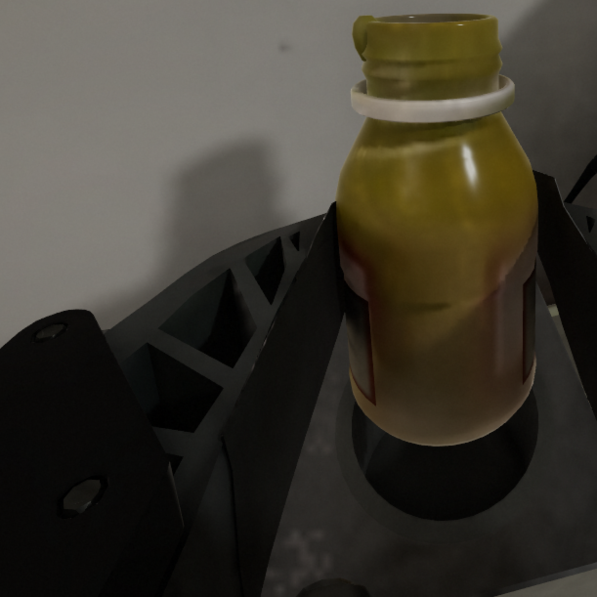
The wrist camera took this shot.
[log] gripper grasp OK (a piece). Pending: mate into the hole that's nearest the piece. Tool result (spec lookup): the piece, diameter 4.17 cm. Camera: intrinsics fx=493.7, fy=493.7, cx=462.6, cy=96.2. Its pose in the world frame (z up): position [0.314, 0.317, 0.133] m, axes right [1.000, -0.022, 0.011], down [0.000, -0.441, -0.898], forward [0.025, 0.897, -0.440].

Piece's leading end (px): [443, 371]
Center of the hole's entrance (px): [445, 409]
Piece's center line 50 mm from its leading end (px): [436, 166]
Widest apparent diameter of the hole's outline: 192 px
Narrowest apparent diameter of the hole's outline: 185 px
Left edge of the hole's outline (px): [352, 412]
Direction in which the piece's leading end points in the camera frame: [0.02, 0.97, 0.23]
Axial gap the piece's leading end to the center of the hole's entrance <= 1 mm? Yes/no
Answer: No
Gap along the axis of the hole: 0.0188 m
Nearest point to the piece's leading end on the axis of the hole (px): [445, 359]
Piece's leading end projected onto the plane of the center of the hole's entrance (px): [444, 421]
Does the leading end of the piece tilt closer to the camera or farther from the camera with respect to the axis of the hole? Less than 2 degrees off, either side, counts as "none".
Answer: Closer
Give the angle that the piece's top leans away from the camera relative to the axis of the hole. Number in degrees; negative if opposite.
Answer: +12.9
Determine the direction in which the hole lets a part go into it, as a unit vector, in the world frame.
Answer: [0.00, 0.00, -1.00]
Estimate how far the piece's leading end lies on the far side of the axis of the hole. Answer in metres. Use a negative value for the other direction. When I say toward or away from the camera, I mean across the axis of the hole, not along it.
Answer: -0.0029
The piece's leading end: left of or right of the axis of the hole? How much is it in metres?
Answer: Left, 0.0004 m
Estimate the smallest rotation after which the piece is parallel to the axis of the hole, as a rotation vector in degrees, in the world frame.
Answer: [13, 2, 0]
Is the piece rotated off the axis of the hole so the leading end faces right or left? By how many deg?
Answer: Right, 1.4 degrees
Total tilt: 13.0 degrees
